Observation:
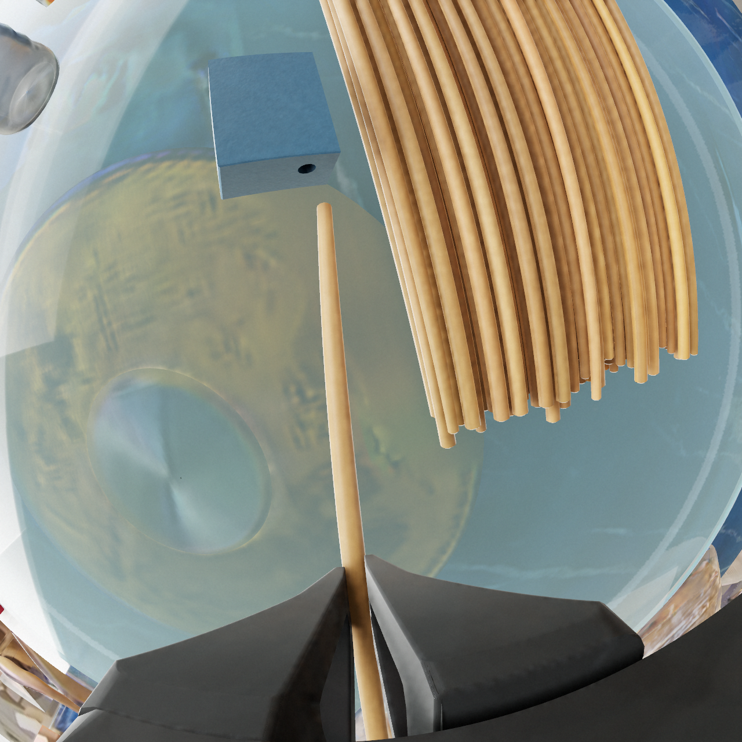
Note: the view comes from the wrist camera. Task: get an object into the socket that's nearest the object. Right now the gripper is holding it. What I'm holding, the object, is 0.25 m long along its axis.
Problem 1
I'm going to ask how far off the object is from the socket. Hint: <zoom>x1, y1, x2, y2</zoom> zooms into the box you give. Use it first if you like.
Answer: <zoom>230, 130, 380, 280</zoom>
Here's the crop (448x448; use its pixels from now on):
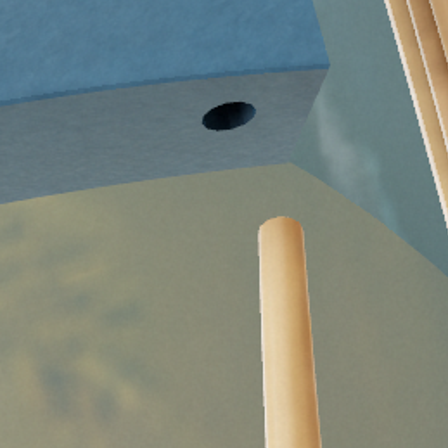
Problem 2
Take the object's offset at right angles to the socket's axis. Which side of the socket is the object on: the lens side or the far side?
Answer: the far side
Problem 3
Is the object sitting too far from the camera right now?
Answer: Yes
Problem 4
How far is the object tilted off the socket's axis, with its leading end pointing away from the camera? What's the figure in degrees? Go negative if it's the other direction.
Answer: 17
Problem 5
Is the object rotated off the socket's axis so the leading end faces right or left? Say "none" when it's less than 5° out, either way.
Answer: Right
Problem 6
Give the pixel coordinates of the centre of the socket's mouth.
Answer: [228, 116]
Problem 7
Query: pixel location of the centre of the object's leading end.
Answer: [280, 226]
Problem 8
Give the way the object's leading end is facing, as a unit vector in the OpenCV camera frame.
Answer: [-0.10, -0.96, 0.26]
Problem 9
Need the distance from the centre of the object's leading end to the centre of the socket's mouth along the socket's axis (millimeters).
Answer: 15
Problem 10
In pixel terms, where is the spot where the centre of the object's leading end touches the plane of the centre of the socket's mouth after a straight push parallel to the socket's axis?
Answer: [255, 123]
